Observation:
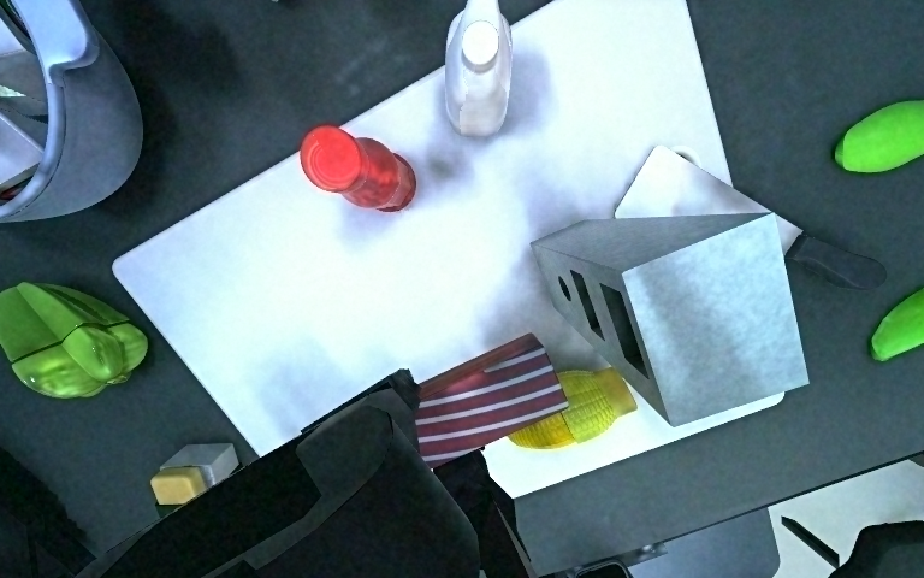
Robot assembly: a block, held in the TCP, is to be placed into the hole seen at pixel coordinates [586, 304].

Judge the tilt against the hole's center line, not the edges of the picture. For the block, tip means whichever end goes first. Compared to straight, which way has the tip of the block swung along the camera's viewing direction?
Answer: Away from the camera
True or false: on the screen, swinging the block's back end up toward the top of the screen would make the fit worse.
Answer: False
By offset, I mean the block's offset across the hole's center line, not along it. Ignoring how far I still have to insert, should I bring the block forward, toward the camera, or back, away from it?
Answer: I should bring it back.
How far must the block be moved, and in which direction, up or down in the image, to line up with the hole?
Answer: 15.8 mm up
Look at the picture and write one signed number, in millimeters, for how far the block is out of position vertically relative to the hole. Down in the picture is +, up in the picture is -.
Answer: +15.8 mm
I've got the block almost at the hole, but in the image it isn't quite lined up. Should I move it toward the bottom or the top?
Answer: top
